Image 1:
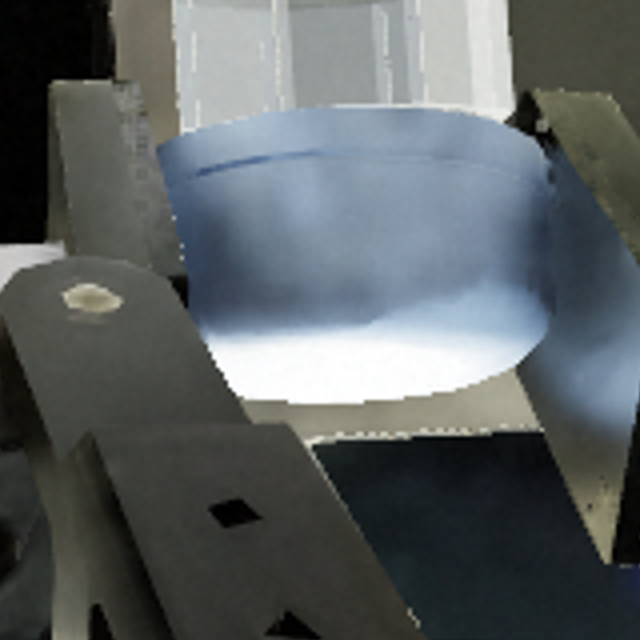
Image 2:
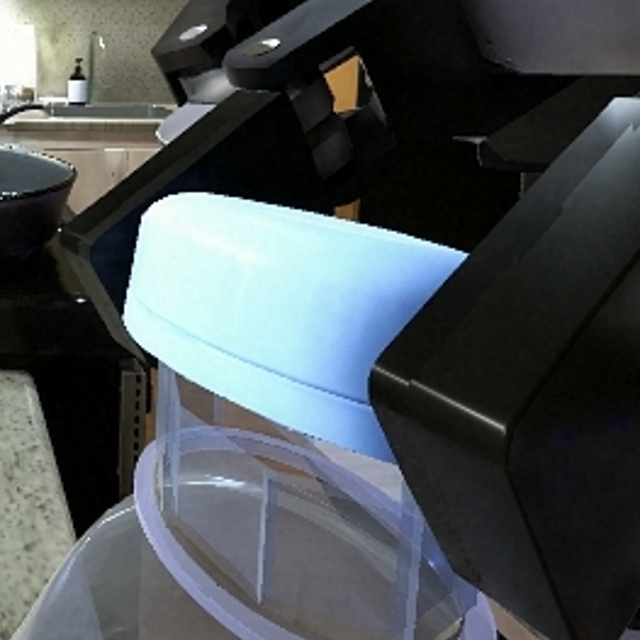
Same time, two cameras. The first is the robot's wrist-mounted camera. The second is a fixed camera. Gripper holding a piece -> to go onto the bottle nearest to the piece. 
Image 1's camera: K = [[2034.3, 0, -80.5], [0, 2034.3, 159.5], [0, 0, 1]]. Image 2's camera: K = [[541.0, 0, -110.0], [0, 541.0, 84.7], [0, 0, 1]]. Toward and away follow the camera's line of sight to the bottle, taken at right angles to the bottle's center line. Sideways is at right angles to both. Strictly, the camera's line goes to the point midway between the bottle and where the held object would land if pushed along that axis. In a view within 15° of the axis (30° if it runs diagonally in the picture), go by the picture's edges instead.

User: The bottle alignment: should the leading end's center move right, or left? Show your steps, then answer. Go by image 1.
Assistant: Leading end at (332, 170), bottle at (341, 130)
Gap along the axis ≈ 3.1 mm
Pushed straight on, it lands at (330, 131)
Its miss has a component of 11.6 px left
Scale that way ≈ 12.79 px/mm
Offset = 11.6 / 12.79 = 0.9 mm
Final answer: right
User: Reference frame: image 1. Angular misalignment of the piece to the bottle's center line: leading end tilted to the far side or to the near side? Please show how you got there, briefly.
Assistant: If it were straight, the piece would be seen about 84° from end-on
It's seen about 72° from end-on
Its back end leans 84 - 72 = 12° to the near side, so its leading end points to the far side
Final answer: far side
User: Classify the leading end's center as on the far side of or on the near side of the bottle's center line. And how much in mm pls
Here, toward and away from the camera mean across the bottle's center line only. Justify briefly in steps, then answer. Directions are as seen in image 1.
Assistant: Image 1: leading end at (332, 170), bottle at (341, 130)
Image 2: leading end at (287, 371), bottle at (296, 404)
Let g be the gap along the axis, d the offset away from image 1's camera, and s the offset to the right in image 1
s ≈ -0.9 mm
In image 1 it looks 3.1 mm out along the axis: 0.99 g + 0.12 d = 3.1
In image 2 it looks 2.9 mm out along the axis: 0.87 g - 0.44 d - 0.2 s = 2.9
Solving: g = 3.1 mm, d = 0.0 mm
Final answer: 0.0 mm
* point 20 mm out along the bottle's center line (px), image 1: (356, 382)
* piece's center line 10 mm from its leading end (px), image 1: (338, 291)
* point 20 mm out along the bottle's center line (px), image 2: (305, 218)
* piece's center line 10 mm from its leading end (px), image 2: (301, 278)
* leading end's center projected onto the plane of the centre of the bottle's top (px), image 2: (285, 400)
